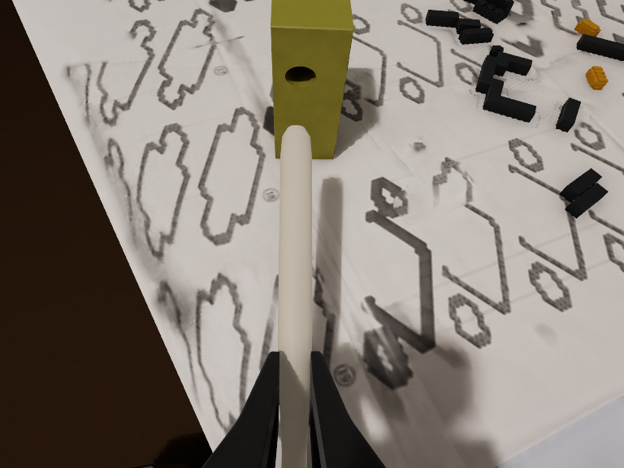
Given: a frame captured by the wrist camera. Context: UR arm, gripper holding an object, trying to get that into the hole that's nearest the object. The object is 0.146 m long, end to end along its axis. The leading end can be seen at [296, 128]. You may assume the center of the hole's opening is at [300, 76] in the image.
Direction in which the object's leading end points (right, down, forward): [-0.01, -0.96, 0.28]
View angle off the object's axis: 59°
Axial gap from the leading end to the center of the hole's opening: 33 mm
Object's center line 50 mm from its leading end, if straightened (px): [296, 238]
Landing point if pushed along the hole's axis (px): [296, 73]
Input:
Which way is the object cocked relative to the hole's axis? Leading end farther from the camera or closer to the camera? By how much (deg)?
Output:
Closer, 13°
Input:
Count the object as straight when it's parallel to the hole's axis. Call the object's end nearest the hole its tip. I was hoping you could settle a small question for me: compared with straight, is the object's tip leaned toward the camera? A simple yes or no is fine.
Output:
Yes
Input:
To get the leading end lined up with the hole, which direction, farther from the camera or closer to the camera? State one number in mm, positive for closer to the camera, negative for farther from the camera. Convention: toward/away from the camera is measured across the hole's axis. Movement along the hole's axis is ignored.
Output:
-2
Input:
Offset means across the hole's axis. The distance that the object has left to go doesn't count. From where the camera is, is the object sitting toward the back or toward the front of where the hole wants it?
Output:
front
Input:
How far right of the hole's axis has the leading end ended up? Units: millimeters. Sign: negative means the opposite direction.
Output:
-2
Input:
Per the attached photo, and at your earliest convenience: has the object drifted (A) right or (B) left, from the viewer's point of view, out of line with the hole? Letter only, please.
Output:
B
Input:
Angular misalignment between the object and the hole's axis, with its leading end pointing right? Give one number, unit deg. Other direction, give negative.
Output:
1
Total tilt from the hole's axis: 13°
